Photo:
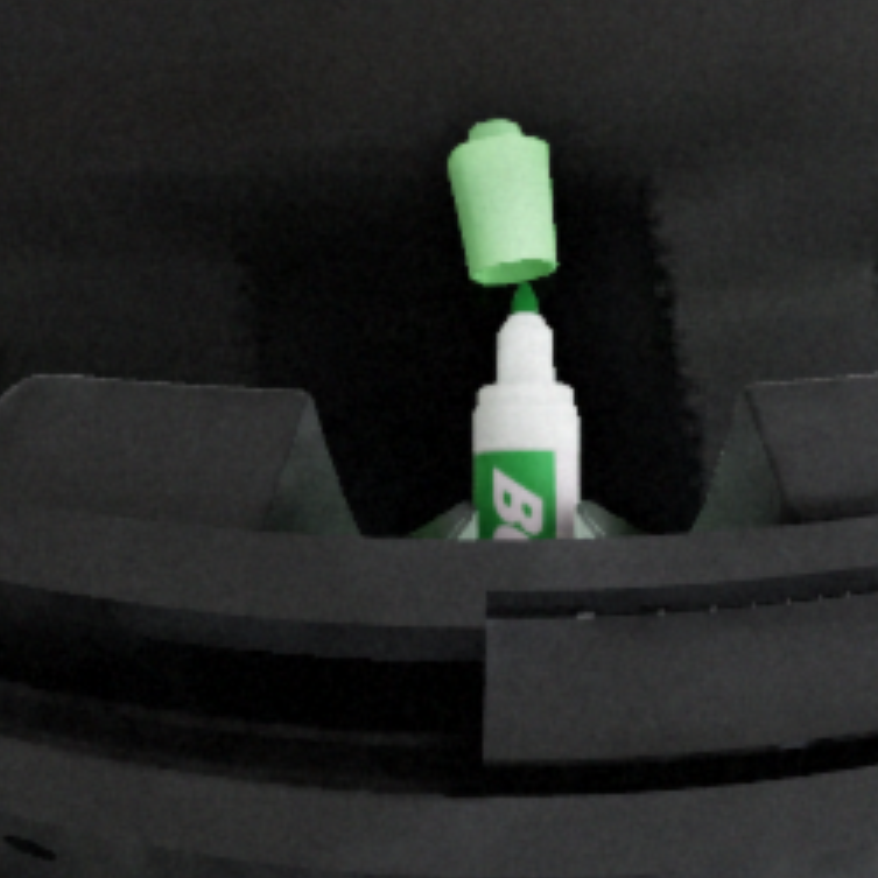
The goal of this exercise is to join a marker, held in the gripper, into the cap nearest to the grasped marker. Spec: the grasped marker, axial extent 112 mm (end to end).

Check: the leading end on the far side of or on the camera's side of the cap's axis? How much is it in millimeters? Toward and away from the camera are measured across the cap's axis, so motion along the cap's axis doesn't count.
Unclear from this view: probably between 10.0 mm to the camera's side and 0.0 mm. A closer look or another angle would help.

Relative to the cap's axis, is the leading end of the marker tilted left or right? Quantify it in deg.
Right, 7.4°

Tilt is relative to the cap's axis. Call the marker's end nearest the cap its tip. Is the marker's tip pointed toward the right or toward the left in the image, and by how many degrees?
Toward the right, 7.4°

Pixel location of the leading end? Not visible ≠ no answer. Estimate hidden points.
(524, 283)

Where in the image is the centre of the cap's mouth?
(513, 272)

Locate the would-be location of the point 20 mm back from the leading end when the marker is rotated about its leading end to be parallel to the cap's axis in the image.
(541, 394)

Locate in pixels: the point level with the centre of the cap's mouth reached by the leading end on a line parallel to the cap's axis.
(522, 268)
